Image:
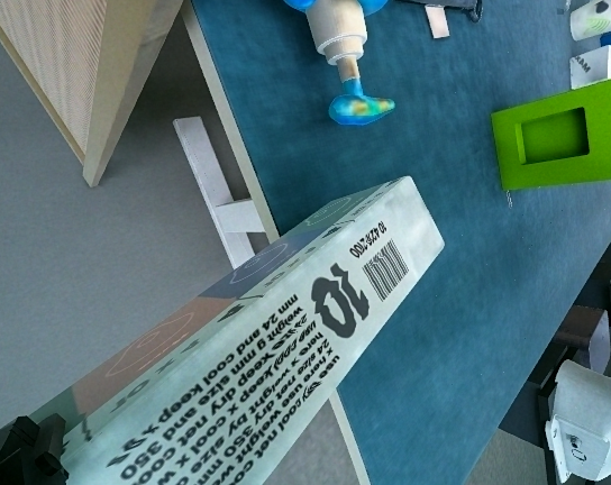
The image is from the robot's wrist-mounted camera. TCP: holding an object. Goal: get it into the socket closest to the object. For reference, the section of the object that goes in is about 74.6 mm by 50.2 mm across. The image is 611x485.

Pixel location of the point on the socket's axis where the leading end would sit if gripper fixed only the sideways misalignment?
(393, 215)
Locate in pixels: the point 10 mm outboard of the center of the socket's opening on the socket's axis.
(546, 139)
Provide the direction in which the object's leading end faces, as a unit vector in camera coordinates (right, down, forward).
[0.55, -0.54, 0.64]
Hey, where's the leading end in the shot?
(386, 220)
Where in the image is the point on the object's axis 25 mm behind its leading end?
(364, 240)
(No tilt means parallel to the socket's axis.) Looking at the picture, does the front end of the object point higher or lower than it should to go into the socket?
higher
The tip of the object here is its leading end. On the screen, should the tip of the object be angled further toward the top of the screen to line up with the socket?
No
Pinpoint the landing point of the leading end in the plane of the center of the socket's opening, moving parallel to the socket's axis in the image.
(543, 142)
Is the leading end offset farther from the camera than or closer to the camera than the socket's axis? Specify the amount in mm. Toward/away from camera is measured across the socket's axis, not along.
8.6 mm farther
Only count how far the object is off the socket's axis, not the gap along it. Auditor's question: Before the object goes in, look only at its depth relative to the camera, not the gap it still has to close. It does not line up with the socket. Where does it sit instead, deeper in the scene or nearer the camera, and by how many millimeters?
Deeper in the scene, 8.6 mm
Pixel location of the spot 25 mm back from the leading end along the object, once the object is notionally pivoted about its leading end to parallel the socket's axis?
(359, 233)
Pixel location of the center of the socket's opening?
(549, 138)
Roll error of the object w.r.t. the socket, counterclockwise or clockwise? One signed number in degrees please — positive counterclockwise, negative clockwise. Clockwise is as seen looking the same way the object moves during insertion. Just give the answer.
6
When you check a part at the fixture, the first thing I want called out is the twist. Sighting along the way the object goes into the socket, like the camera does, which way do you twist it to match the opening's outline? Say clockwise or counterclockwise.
clockwise
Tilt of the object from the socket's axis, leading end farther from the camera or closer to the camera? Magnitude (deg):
3° farther
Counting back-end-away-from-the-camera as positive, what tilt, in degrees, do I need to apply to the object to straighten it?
3 degrees
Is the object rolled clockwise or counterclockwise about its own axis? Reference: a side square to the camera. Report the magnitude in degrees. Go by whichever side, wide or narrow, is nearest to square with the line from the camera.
22° clockwise
